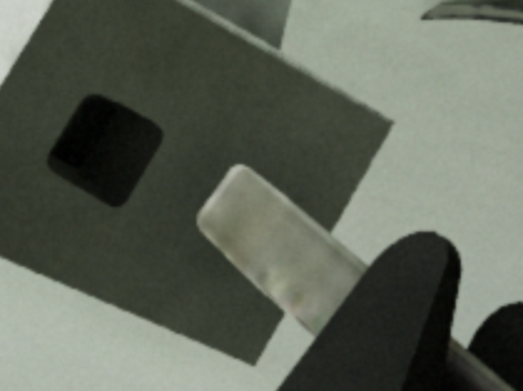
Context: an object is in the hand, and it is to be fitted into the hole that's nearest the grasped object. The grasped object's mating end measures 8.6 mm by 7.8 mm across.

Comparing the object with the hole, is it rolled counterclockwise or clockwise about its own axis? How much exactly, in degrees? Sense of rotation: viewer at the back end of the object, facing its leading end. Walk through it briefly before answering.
Across its leading end, its midline runs from (199,228) to (245,165)
Matched to the hole, that would run from (202,230) to (242,163)
So it's rolled about 7° clockwise
Answer: 7 degrees clockwise
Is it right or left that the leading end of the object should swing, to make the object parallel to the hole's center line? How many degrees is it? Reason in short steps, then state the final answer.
Leading end at (222,196)
20 mm back along its center line: (313,276)
If it were straight, that would be at (317,276)
The difference has a component of 3.4 px left
At about 10.49 px/mm, that's 3.4 / 10.49 = 0.3 mm
Its back end leans asin(0.3 / 20) = 1° that way, so its leading end points right
Answer: 1 degree left
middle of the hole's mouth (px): (105,150)
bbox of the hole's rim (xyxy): [48, 94, 162, 207]
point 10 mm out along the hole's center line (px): (141,183)
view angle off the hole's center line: 29 degrees
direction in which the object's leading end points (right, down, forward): [-0.51, -0.17, 0.85]
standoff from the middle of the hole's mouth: 14.8 mm
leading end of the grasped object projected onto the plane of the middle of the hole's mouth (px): (164,147)
